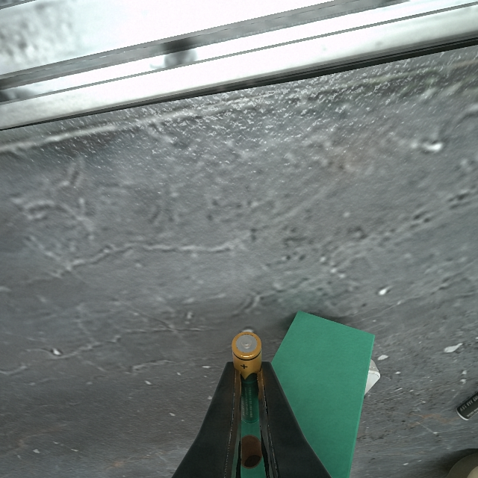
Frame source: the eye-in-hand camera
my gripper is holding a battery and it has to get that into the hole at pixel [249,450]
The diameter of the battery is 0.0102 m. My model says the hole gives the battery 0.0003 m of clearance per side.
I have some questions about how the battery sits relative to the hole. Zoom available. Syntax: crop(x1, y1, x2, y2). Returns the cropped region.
crop(180, 338, 320, 478)
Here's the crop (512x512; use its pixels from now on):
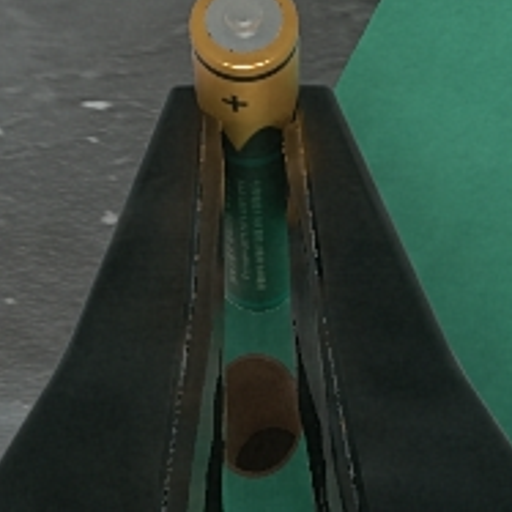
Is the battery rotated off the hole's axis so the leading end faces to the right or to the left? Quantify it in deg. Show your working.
Leading end at [257, 265]
30 mm back along its center line: [248, 107]
If it were straight, that would be at [220, 109]
The difference has a component of 28.3 px to the right
At about 10.02 px/mm, that's 28.3 / 10.02 = 2.8 mm
Its back end leans asin(2.8 / 30) = 5° that way, so its leading end points to the left
Final answer: 5° left
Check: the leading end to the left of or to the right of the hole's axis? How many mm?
4.6 mm right
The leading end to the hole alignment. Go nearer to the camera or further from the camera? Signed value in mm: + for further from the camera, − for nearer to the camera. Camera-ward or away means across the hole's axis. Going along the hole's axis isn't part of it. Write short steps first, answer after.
Leading end at [257, 265], hole at [254, 412]
Gap along the axis ≈ 17.5 mm
Pushed straight in, it lands at [274, 338]
Its miss has a component of 61.9 px further from the camera
Scale that way ≈ 9.75 px/mm
Offset = 61.9 / 9.75 = 6.3 mm
Final answer: -6.3
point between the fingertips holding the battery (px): [251, 146]
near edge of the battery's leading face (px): [270, 314]
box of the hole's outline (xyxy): [210, 358, 299, 472]
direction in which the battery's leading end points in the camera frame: [0.05, 0.88, 0.48]
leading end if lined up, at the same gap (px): [234, 341]
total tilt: 6°
